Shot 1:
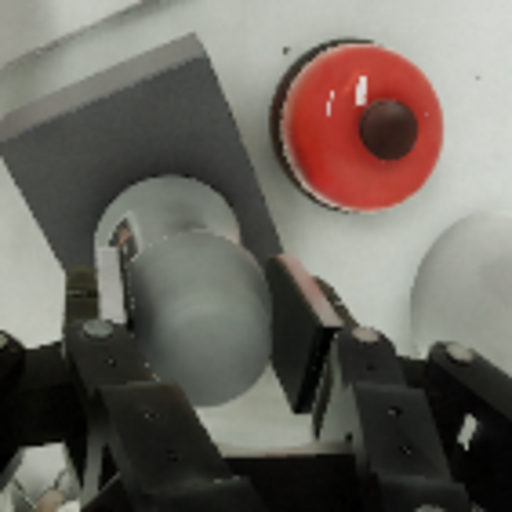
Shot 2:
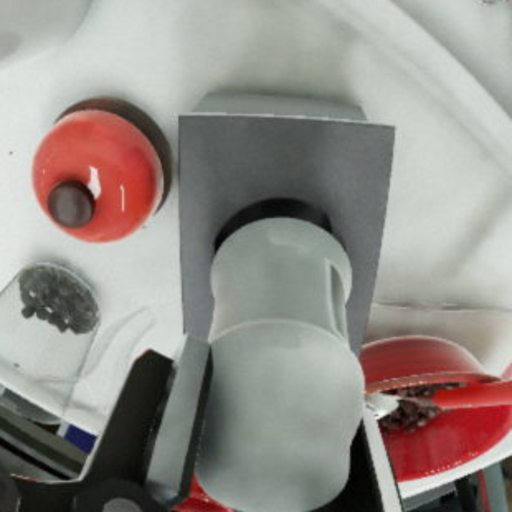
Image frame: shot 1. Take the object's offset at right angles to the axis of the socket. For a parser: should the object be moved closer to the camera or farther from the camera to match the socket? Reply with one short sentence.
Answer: It should be moved farther from the camera.

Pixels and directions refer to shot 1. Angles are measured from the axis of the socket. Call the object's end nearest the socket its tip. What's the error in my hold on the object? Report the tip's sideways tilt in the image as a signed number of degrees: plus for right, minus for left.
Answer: -4°

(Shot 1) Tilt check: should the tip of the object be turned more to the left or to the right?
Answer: right

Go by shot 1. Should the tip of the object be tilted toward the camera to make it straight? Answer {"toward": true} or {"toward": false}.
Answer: {"toward": true}
